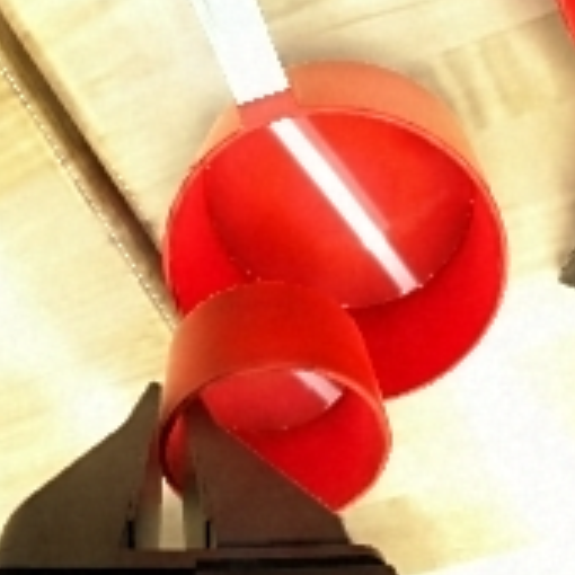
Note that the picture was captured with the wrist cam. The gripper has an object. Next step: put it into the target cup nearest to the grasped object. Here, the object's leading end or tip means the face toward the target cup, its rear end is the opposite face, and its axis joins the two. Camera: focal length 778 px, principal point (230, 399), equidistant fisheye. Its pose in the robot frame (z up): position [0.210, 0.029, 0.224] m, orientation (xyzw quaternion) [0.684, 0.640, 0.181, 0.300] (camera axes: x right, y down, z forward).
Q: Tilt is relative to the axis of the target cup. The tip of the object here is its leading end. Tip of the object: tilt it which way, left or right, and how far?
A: 10° to the right
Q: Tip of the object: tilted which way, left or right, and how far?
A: 10° to the left
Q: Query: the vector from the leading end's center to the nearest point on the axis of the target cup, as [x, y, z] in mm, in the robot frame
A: [-20.1, 18.3, 0.0]
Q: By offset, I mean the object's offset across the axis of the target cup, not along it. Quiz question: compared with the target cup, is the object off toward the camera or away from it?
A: Away from it
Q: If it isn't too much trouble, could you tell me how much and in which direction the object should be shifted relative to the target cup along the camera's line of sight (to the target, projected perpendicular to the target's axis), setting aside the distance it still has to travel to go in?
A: 23 mm toward the camera
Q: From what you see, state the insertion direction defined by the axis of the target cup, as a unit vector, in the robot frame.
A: [0.00, 0.00, -1.00]
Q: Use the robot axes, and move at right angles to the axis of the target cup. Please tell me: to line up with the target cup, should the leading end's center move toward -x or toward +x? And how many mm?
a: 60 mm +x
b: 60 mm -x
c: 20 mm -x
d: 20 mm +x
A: c
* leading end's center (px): (265, 360)
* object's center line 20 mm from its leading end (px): (270, 411)
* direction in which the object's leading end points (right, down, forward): [-0.03, -0.65, 0.76]
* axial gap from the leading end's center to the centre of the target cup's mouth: 9 mm
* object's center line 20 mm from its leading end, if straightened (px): (257, 410)
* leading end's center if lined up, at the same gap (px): (333, 292)
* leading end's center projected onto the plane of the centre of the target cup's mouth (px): (268, 339)
